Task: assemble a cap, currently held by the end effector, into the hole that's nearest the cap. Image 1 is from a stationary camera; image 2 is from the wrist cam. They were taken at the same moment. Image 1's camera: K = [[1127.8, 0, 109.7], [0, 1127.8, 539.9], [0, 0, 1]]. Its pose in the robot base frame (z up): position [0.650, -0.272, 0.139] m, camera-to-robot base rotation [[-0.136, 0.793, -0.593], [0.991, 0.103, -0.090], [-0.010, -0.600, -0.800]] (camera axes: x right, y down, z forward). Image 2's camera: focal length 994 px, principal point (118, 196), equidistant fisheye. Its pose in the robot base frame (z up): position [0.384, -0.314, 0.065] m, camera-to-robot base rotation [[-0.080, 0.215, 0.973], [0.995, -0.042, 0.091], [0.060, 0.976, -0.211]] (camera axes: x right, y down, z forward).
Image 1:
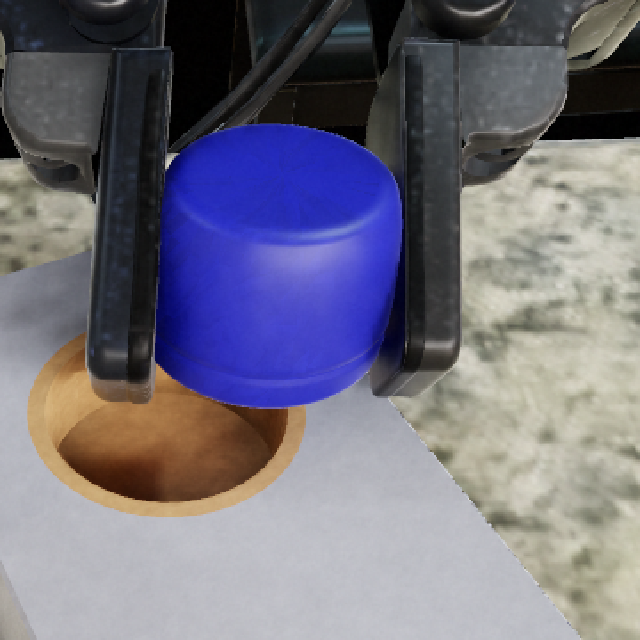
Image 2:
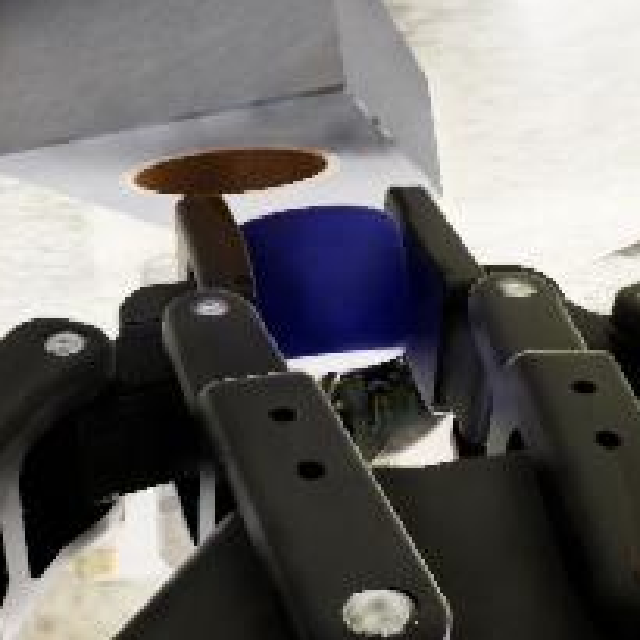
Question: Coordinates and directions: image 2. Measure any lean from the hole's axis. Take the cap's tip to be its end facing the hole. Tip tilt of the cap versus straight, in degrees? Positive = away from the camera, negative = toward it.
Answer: +4°
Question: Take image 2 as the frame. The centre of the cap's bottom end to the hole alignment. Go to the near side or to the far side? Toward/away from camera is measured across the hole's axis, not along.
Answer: Far side
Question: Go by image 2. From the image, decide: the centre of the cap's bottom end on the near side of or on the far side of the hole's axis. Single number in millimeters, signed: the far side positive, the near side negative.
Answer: -1.0
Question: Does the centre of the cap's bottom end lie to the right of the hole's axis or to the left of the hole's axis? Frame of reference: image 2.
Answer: Right
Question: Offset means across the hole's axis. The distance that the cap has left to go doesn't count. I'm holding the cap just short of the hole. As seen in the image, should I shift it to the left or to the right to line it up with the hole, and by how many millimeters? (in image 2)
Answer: To the left, 12.0 mm
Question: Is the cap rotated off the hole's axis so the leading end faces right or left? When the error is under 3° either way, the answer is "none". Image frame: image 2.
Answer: none
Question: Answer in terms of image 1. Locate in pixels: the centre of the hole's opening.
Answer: (166, 408)
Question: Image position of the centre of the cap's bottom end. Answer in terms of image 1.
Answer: (259, 338)
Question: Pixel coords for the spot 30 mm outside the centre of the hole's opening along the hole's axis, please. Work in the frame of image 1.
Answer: (174, 225)
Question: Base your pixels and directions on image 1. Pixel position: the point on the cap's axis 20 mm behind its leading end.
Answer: (275, 201)
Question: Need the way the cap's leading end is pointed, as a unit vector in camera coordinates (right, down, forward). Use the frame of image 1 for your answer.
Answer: [0.01, 0.66, 0.75]
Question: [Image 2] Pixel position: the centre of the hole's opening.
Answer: (230, 174)
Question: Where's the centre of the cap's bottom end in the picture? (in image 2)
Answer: (307, 227)
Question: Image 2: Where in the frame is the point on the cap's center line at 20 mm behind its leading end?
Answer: (319, 347)
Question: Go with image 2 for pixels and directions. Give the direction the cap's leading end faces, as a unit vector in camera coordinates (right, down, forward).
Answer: [-0.06, -0.96, 0.29]
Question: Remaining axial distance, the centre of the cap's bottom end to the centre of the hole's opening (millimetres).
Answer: 10.4 mm
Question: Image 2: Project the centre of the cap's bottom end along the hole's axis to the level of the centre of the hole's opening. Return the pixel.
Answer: (301, 166)
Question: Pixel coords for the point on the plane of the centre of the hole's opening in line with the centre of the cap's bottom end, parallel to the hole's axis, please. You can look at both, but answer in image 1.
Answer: (252, 395)
